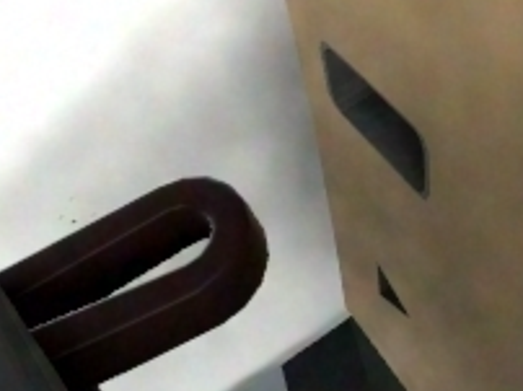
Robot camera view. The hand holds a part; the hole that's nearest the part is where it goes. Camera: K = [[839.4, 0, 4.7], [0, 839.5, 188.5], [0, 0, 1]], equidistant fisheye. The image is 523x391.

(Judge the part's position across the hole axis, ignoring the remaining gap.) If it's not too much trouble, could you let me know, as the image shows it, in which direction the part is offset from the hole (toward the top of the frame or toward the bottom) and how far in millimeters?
Toward the bottom of the frame, 2.2 mm

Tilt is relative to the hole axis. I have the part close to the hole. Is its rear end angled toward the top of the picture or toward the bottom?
Top

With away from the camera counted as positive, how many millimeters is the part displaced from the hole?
-4.1 mm

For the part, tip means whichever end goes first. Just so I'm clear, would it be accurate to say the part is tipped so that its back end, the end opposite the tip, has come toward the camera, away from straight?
No
